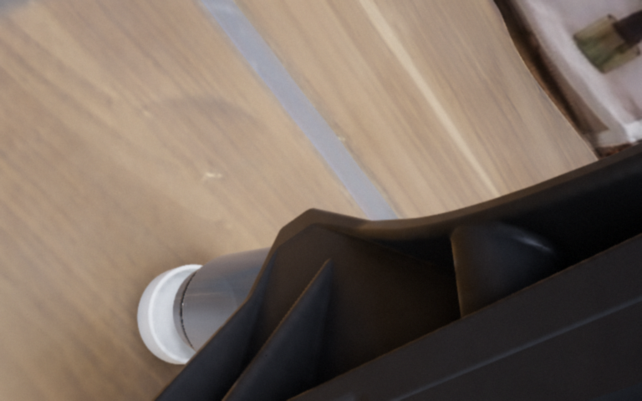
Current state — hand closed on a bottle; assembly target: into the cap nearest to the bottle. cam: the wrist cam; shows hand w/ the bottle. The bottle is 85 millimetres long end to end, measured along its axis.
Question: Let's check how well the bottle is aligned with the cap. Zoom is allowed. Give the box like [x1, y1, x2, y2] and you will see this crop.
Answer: [130, 230, 300, 400]
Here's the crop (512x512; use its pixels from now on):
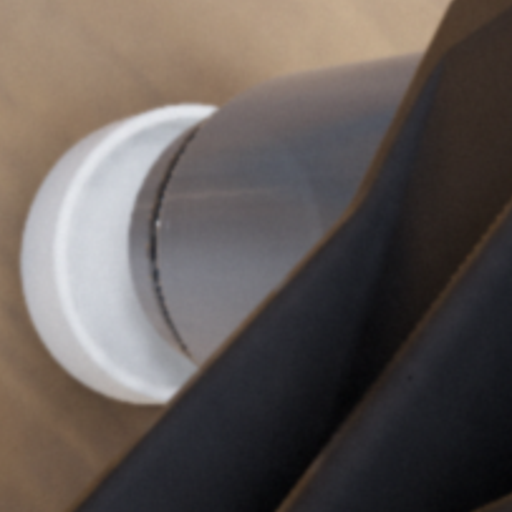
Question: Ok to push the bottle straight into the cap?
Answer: No. Tilt the bottle's tail end 4.3 degrees toward the top of the picture and 4.3 degrees further from the camera, pivoting on its leading end. Then guide it straight in.
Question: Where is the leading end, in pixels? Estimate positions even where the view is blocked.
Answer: (254, 238)
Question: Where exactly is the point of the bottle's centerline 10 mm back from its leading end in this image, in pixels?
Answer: (294, 239)
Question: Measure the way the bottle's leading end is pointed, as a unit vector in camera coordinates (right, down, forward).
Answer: [-0.59, 0.15, 0.79]
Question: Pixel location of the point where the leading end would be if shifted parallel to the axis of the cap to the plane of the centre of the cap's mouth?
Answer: (200, 248)
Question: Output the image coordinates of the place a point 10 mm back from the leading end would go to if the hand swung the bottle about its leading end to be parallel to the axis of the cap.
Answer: (299, 231)
